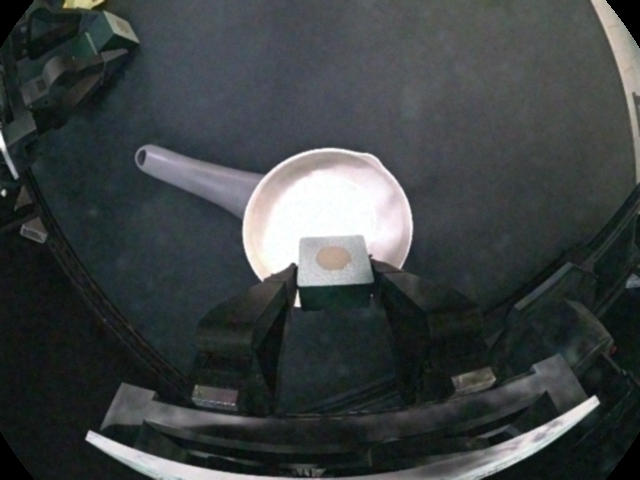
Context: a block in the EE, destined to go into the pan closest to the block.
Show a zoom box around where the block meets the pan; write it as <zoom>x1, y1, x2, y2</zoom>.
<zoom>150, 70, 480, 400</zoom>
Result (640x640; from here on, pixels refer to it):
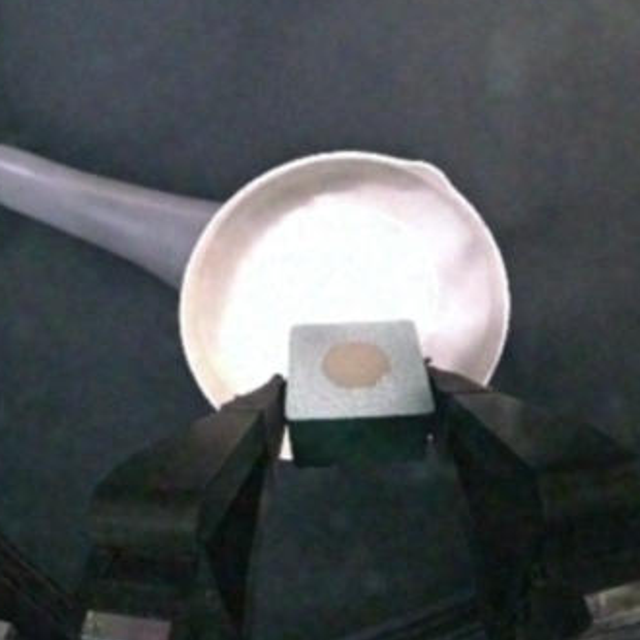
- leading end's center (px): (352, 348)
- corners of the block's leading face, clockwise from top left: (290, 324), (413, 319), (408, 369), (295, 374)
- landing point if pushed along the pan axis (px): (349, 326)
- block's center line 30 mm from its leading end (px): (358, 423)
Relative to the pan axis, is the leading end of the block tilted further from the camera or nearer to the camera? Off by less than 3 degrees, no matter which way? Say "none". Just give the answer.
nearer
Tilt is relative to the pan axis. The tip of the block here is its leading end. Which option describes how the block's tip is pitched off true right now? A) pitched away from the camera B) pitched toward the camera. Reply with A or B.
B
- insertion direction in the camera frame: [-0.01, -0.37, 0.93]
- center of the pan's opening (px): (349, 326)
